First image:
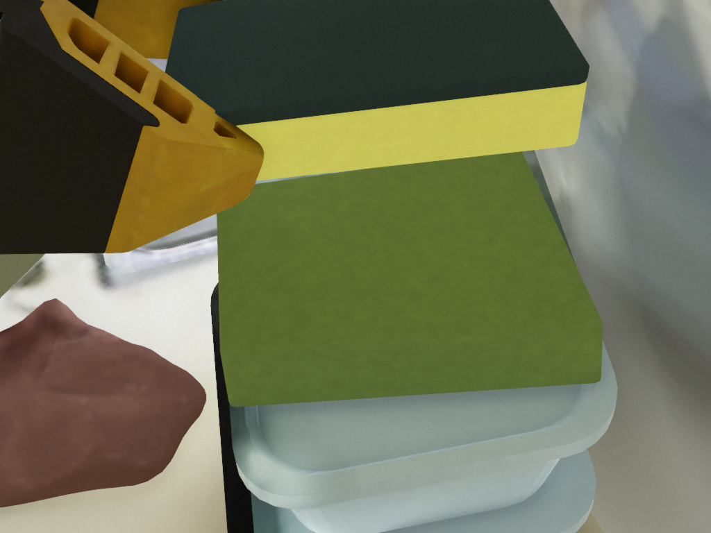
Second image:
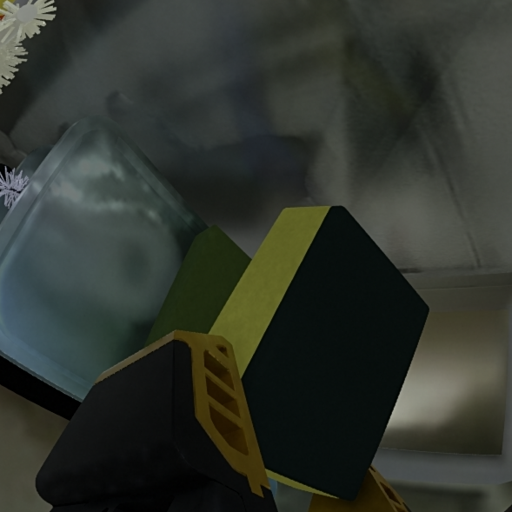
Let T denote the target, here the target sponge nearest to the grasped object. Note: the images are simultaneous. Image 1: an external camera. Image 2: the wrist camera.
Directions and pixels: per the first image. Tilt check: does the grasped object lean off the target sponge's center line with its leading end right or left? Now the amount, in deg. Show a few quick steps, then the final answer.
Leading end at [364, 106]
20 mm back along its center line: [351, 39]
If it were straight, that would be at [360, 47]
The difference has a component of 8.7 px left
At about 3.81 px/mm, that's 8.7 / 3.81 = 2.3 mm
Its rear end leans asin(2.3 / 20) = 7° that way, so its leading end points right
=> 7° right

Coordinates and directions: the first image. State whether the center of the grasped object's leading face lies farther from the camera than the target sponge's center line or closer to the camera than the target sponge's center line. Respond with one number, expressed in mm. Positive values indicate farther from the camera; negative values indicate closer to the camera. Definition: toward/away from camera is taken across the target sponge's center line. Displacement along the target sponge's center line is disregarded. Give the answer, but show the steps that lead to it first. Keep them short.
The first image: leading end at [364, 106], target sponge at [391, 251]
The second image: leading end at [296, 352], target sponge at [226, 346]
Let g be the gap along the axis, d the offset away from the first image's camera, and s the offset to the right in the first image
s ≈ -5.7 mm
In the first image it looks 40.1 mm out along the axis: 0.69 g + 0.73 d + 0.01 s = 40.1
In the second image it looks 28.5 mm out along the axis: 0.74 g - 0.59 d + 0.33 s = 28.5
Solving: g = 48.4 mm, d = 9.2 mm
=> +9.2

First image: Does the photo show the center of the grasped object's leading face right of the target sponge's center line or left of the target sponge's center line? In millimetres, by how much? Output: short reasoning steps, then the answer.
Leading end at [364, 106], target sponge at [391, 251]
Gap along the axis ≈ 48.6 mm
Pushed straight on, it lands at [371, 230]
Its miss has a component of 19.0 px left
Scale that way ≈ 3.31 px/mm
Offset = 19.0 / 3.31 = 5.7 mm
=> 5.7 mm left

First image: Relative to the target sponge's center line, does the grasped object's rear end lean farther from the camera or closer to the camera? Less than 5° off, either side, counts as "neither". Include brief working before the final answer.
If it were straight, the grasped object would be seen about 51° from end-on
It's seen about 63° from end-on
Its rear end leans 63 - 51 = 12° farther from the camera, so its leading end points closer to the camera
=> farther
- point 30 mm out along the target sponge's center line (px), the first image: [388, 178]
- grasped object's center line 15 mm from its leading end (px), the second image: [323, 354]
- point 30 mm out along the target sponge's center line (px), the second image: [275, 350]
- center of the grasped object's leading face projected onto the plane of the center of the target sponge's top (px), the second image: [211, 346]

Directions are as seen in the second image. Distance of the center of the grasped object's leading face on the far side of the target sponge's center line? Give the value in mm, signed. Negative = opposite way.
-11.0
